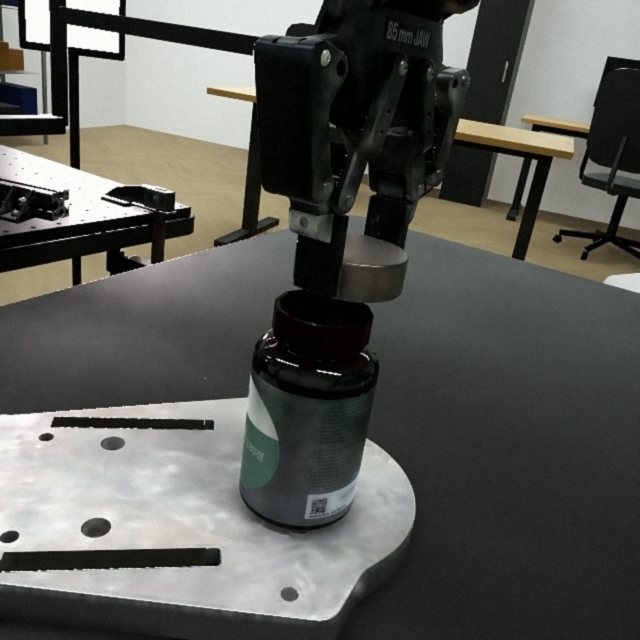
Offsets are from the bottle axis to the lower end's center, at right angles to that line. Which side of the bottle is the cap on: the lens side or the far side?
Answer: the far side
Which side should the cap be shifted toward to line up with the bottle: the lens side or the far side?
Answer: the lens side
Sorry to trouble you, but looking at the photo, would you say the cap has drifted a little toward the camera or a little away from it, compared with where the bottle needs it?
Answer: away
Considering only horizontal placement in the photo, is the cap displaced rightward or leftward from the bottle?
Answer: It's displaced rightward.
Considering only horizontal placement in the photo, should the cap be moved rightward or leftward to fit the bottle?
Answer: It should be moved leftward.
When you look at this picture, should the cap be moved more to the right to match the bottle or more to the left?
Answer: left
